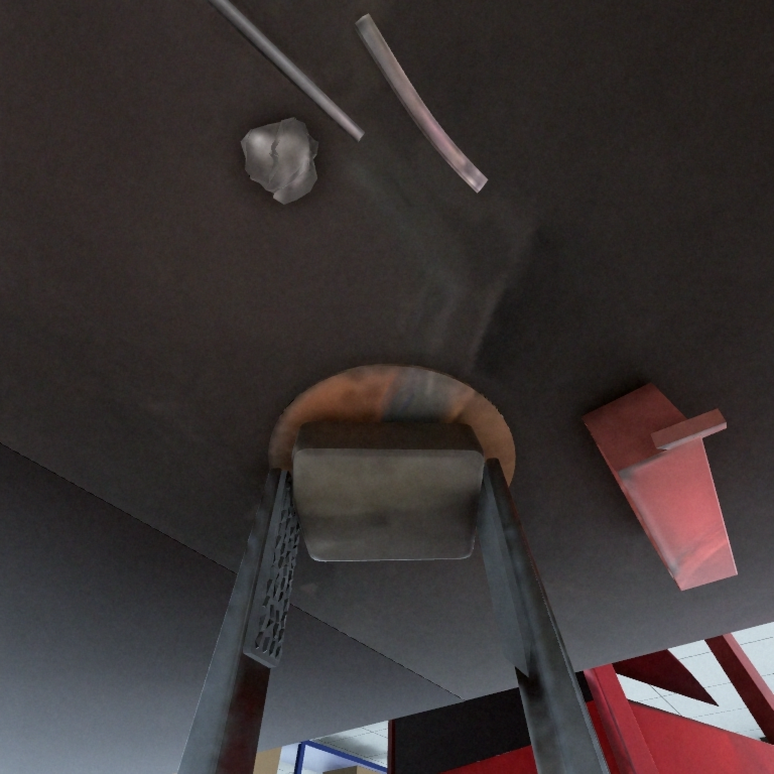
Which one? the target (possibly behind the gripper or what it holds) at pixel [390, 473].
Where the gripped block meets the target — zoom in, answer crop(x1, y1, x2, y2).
crop(130, 170, 610, 650)
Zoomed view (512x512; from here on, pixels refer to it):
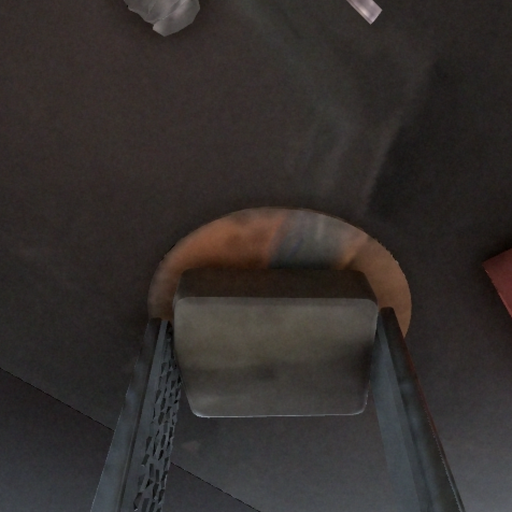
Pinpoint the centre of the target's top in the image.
[278, 323]
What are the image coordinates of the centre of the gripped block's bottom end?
[273, 333]
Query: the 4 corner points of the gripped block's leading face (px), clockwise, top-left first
[166, 268], [377, 264], [356, 384], [192, 387]
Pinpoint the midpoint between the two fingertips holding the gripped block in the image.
[272, 334]
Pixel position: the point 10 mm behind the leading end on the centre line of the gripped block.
[273, 357]
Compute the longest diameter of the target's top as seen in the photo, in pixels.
264
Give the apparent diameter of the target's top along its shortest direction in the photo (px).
192
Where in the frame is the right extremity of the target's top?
[409, 326]
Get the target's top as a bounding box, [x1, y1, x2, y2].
[147, 209, 411, 401]
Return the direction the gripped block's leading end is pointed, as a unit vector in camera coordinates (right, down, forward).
[-0.01, -0.55, 0.83]
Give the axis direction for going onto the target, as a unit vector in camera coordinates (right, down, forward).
[0.02, -0.53, 0.85]
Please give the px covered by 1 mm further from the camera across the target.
2.0
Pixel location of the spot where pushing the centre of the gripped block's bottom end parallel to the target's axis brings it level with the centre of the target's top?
[273, 323]
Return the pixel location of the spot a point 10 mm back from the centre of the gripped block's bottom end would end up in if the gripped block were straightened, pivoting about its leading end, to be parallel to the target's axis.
[272, 357]
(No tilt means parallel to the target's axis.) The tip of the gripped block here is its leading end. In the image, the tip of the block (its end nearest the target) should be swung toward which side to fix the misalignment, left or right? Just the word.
right
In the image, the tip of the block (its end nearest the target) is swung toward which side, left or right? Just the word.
left
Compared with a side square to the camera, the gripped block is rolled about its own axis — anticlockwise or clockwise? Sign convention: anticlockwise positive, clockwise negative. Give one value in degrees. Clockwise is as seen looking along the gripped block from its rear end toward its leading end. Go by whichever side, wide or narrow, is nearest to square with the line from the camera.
0.7
